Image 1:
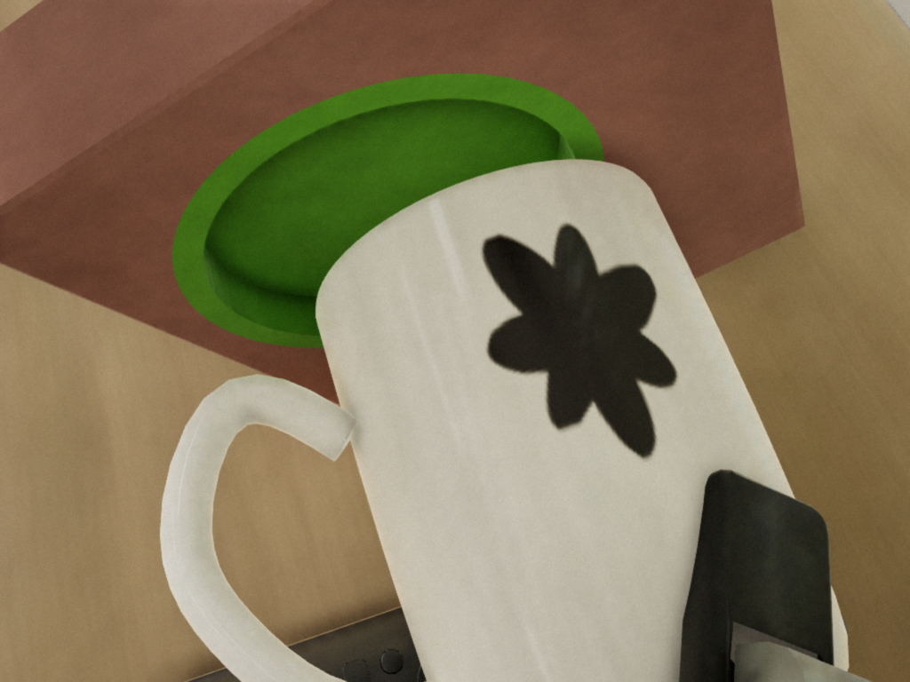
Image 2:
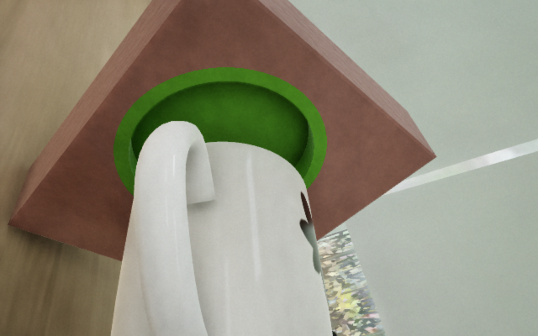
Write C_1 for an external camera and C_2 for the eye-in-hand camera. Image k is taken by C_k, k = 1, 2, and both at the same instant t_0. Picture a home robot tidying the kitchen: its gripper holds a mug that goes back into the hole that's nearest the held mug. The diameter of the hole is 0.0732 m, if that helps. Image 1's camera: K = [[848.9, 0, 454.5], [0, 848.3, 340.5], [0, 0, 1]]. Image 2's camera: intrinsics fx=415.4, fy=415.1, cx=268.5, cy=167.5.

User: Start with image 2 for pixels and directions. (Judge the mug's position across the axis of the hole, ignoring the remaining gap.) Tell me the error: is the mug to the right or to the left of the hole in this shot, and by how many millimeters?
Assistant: To the left, 2.4 millimeters

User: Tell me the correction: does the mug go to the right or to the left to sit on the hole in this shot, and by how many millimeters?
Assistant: To the right, 2.4 millimeters

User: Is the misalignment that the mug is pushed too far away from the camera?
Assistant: Yes

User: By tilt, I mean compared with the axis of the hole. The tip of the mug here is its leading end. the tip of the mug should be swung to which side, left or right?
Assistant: left

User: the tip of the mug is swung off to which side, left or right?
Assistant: right

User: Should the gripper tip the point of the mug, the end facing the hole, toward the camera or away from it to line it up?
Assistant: Away from it

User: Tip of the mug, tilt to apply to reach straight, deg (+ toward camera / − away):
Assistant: -3°
